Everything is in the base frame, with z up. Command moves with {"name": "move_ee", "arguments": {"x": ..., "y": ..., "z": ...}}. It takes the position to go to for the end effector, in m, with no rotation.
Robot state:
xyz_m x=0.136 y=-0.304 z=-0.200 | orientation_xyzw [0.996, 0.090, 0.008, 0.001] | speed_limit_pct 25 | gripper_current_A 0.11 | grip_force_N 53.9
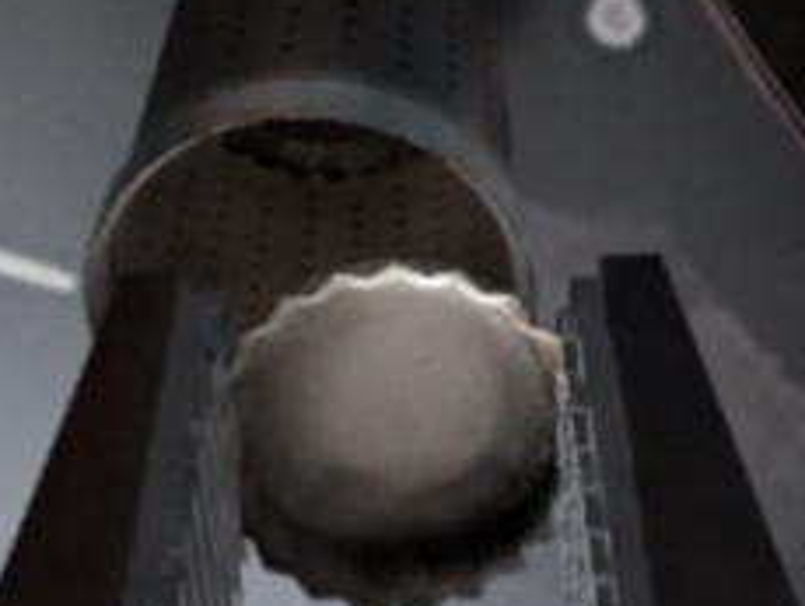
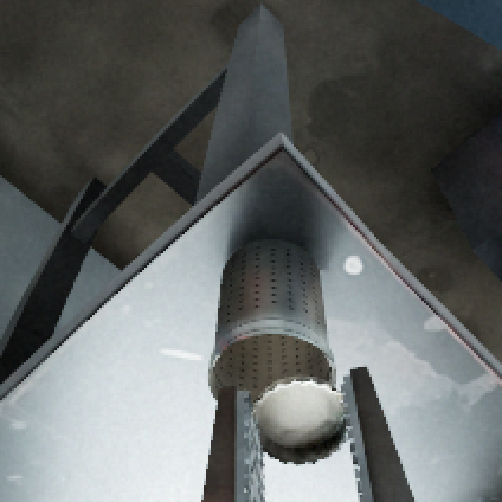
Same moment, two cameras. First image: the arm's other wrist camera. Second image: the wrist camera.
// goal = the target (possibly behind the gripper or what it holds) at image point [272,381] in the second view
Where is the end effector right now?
x=0.136 y=-0.304 z=-0.200
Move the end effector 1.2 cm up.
{"name": "move_ee", "arguments": {"x": 0.136, "y": -0.304, "z": -0.188}}
